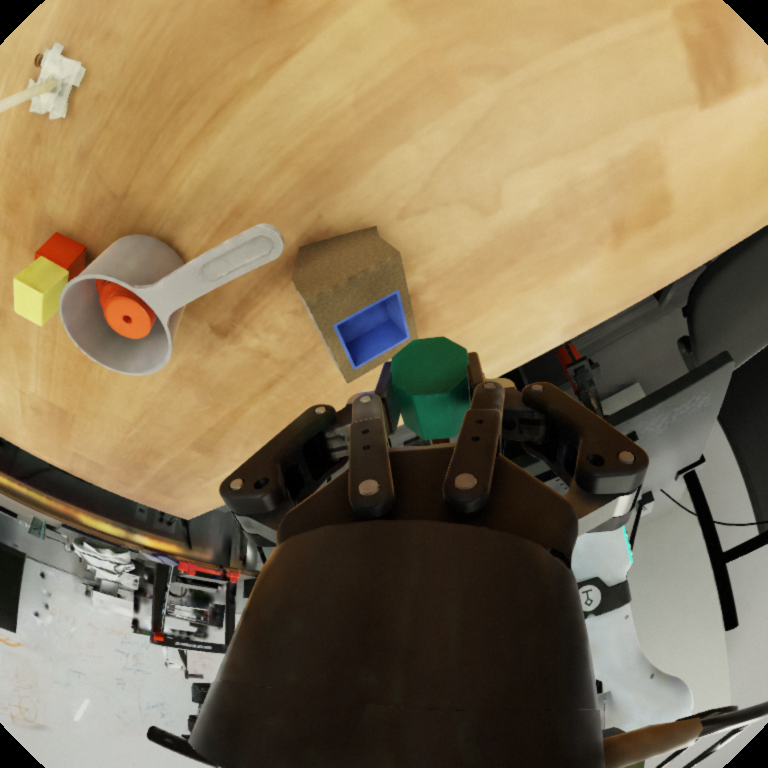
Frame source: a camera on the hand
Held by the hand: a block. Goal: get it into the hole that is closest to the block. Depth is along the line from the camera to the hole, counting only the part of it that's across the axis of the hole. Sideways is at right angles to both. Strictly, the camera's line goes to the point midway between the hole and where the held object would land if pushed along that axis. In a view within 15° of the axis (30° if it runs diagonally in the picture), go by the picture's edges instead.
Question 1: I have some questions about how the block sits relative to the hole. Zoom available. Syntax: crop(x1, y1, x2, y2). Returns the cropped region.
crop(300, 210, 550, 460)
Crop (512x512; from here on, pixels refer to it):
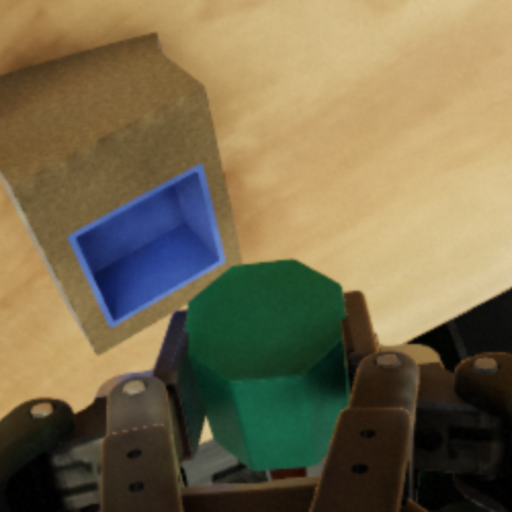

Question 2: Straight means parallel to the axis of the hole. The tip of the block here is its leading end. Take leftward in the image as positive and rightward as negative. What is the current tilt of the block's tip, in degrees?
15°

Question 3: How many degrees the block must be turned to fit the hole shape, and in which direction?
3° counterclockwise

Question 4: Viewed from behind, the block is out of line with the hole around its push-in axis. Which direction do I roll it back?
Counterclockwise

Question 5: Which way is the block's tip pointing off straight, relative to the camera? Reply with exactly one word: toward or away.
away

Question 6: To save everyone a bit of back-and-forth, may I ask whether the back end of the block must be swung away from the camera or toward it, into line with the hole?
Away
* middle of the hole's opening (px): [153, 249]
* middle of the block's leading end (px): [223, 332]
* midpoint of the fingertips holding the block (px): [272, 335]
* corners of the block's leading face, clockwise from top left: [182, 304], [235, 261], [257, 356], [211, 397]
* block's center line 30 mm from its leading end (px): [308, 388]
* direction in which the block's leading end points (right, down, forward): [-0.64, -0.47, 0.61]
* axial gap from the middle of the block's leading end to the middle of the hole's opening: 37.8 mm
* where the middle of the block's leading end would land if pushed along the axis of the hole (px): [156, 250]
